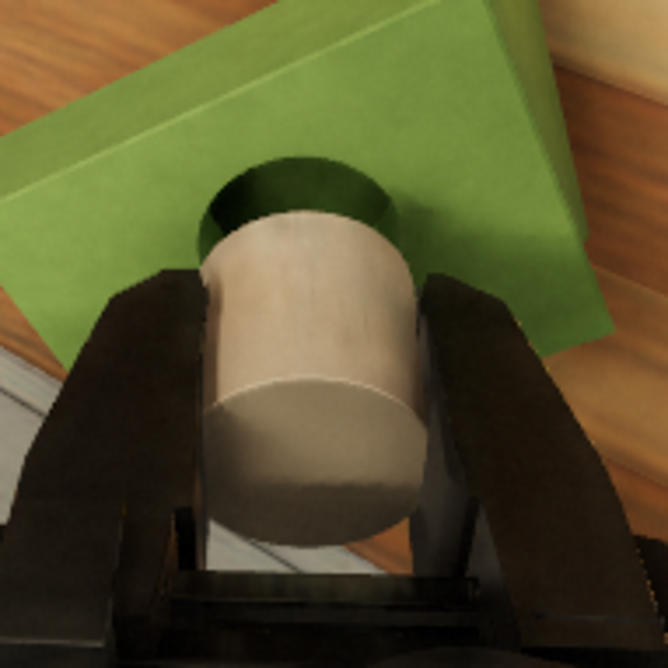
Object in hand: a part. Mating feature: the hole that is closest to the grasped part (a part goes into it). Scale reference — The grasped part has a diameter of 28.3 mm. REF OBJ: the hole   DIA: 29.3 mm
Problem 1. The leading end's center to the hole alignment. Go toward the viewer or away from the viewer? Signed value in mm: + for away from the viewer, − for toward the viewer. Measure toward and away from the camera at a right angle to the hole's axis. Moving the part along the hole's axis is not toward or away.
+2.2

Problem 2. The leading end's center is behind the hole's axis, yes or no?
No

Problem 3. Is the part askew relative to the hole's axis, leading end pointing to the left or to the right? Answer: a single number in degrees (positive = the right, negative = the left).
+1

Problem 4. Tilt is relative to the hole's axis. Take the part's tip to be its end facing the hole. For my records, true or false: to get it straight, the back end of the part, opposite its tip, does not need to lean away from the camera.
True

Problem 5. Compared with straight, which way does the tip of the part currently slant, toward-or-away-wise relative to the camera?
Toward the camera
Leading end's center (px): x=302, y=298
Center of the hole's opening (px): x=299, y=247
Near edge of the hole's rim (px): x=296, y=156
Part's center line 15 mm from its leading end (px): x=305, y=379
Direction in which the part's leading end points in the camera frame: [0.06, -0.66, 0.75]
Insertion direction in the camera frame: [0.06, -0.60, 0.80]
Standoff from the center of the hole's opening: 15.2 mm
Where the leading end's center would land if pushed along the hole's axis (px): x=300, y=234
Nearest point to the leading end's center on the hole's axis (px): x=302, y=311
